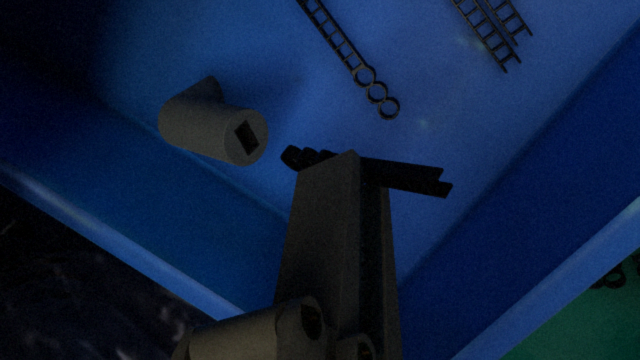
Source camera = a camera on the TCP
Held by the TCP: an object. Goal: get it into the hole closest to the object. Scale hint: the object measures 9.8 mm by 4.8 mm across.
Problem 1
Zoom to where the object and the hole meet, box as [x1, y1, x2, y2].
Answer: [230, 90, 360, 220]
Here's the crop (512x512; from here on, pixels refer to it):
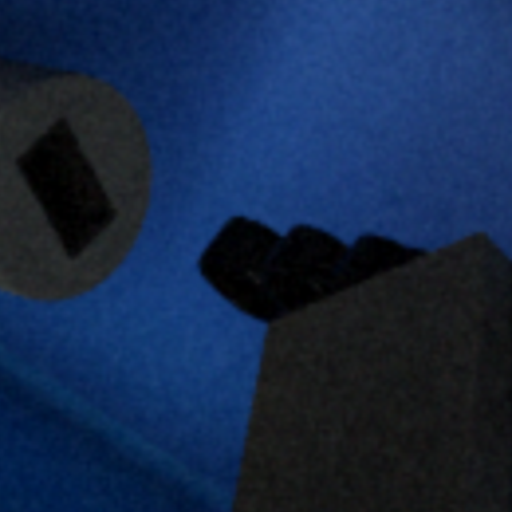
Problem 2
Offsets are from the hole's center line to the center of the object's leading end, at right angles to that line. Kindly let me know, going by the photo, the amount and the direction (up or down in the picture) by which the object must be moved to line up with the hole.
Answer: Up, 3.2 mm
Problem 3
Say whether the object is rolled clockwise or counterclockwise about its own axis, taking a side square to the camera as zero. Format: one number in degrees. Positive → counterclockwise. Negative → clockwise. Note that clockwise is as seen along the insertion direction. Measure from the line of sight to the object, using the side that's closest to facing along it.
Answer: -33
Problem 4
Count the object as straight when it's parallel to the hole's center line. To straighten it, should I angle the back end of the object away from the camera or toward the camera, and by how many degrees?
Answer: Away from the camera, 9 degrees
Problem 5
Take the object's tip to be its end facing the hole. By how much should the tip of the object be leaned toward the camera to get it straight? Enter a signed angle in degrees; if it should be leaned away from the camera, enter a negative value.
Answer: 9°
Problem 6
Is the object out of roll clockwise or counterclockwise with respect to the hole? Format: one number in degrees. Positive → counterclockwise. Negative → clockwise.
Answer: 9
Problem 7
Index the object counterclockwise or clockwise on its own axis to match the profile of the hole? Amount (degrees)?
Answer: 9° clockwise
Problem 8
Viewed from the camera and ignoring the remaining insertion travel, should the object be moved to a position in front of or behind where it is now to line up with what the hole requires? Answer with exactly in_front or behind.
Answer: in_front
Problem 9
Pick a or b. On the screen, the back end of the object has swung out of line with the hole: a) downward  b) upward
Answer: b
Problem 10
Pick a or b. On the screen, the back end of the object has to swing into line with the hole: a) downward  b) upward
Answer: a
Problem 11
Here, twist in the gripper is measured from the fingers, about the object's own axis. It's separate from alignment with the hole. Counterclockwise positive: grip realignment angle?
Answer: +5°
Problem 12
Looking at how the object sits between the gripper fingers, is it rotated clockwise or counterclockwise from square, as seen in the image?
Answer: Clockwise
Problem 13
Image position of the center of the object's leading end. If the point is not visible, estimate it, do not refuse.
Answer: [224, 265]
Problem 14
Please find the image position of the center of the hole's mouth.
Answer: [67, 189]
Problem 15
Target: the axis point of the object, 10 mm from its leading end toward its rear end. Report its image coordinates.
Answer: [291, 276]
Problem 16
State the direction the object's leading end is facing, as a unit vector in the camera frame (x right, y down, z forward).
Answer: [-0.65, -0.13, 0.75]
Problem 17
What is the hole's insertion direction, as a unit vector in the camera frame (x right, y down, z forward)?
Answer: [-0.74, -0.22, 0.63]
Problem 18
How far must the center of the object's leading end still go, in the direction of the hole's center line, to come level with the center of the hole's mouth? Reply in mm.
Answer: 20.2 mm
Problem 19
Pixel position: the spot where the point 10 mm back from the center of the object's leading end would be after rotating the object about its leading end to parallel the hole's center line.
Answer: [302, 287]
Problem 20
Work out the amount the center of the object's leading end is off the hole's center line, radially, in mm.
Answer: 4.4
